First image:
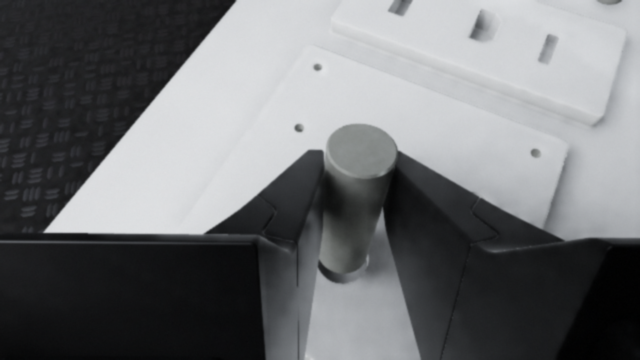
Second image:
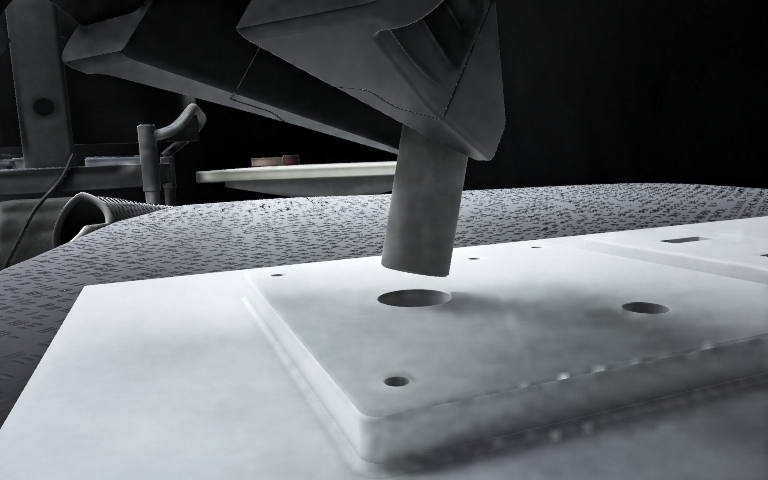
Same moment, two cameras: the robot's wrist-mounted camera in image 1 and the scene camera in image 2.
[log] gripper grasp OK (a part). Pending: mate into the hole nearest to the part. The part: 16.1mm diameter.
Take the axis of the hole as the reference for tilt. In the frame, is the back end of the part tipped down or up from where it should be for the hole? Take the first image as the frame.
up

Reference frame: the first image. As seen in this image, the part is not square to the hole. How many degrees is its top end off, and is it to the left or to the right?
5 degrees, to the right

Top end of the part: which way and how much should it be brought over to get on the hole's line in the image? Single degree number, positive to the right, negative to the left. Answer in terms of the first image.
-5°
